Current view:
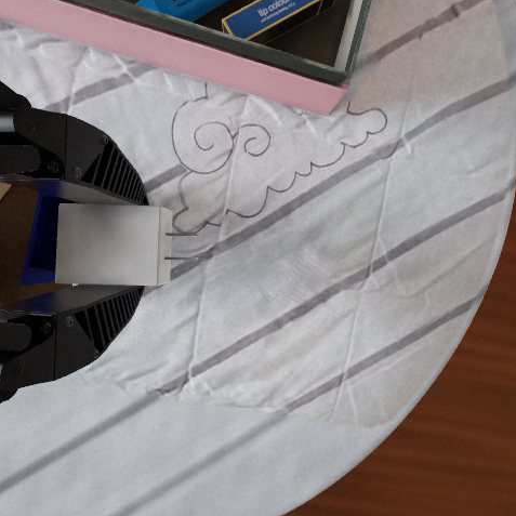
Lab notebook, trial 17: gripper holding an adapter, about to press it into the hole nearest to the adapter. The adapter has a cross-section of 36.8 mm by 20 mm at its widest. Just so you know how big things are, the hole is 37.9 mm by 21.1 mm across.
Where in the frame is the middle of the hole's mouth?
(52, 236)
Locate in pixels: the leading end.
(68, 243)
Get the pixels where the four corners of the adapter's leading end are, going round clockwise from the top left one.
(57, 202), (80, 208), (77, 280), (53, 283)
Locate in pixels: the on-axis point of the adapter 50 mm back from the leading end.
(172, 246)
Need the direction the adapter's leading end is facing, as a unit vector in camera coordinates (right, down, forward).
[-1.00, -0.02, -0.02]
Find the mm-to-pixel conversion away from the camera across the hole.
1.5
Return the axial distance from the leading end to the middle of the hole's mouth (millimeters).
9 mm
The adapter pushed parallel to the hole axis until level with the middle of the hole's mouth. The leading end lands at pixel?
(51, 240)
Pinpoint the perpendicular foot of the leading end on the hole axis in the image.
(68, 240)
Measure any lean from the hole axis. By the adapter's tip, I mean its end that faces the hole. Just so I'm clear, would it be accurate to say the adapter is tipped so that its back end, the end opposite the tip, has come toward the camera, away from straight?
No
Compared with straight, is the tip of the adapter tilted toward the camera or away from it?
The tip is tilted 6° toward the camera.
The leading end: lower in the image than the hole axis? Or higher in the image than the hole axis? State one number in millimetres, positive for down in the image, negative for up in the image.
2
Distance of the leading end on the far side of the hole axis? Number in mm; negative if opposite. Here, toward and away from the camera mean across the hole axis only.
1
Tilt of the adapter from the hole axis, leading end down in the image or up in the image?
Down
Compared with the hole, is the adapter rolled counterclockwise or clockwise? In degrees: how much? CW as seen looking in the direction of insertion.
Clockwise, 3°
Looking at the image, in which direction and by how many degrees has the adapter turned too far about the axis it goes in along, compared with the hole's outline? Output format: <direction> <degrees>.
clockwise 3
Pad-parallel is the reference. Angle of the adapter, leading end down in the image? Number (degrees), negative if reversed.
1
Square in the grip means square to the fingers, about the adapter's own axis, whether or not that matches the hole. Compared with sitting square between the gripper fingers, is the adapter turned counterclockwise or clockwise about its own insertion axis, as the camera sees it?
Clockwise
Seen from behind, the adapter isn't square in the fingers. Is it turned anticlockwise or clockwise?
clockwise
